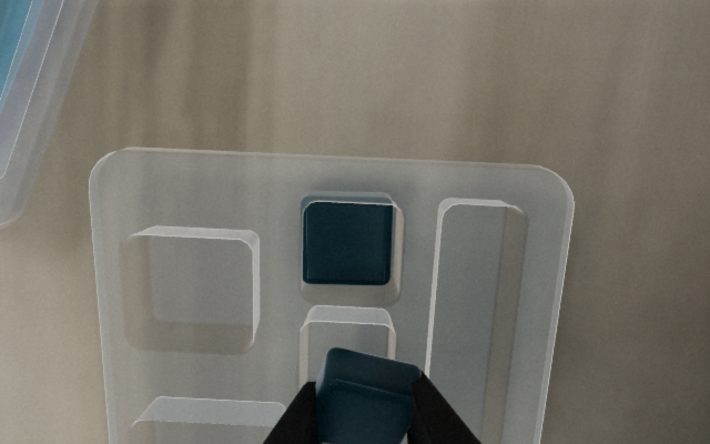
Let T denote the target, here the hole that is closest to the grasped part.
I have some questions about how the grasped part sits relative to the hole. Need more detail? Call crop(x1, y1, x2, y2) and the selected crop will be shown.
crop(280, 234, 490, 444)
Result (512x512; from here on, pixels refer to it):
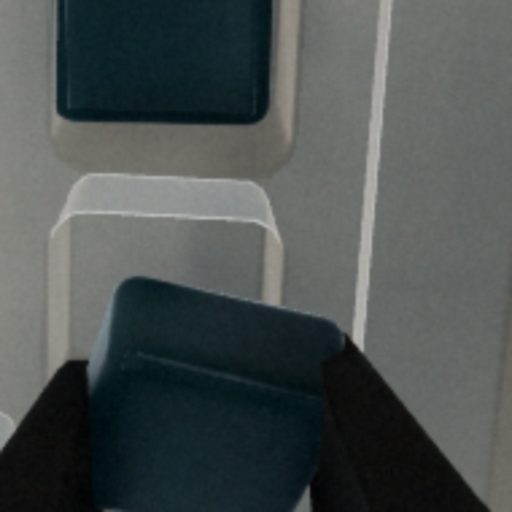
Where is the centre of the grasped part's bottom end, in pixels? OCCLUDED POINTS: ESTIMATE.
(203, 363)
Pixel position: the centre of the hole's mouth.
(162, 332)
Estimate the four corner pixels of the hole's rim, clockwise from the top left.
(47, 212), (288, 224), (272, 446), (42, 434)
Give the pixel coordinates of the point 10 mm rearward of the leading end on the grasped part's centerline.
(201, 461)
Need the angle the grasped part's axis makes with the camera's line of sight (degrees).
50°
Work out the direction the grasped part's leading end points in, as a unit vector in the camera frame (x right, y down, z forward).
[0.03, -0.53, 0.85]
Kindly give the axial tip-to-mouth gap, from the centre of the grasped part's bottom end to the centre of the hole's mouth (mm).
6.3 mm
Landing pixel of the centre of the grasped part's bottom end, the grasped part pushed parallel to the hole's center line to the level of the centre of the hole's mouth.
(203, 327)
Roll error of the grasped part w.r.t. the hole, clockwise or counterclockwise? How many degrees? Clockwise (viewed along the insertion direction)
Clockwise, 13°
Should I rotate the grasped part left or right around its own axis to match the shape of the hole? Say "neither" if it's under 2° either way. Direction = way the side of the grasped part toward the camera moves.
Left
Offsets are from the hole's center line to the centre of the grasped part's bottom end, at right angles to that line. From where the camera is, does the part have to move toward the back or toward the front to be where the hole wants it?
back
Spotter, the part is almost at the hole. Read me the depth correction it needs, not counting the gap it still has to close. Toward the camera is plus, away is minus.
-0.7 mm
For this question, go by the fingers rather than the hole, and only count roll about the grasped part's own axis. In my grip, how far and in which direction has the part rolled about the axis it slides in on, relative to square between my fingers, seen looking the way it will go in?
17° clockwise
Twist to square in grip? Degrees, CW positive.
-17°
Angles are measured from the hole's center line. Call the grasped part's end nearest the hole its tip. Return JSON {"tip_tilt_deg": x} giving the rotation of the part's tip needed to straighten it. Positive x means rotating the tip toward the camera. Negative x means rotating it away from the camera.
{"tip_tilt_deg": -19}
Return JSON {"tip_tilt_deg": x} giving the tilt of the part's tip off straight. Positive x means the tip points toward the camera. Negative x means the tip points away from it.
{"tip_tilt_deg": 19}
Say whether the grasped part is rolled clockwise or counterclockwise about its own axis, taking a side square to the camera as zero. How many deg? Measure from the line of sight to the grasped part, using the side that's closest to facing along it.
Clockwise, 15°
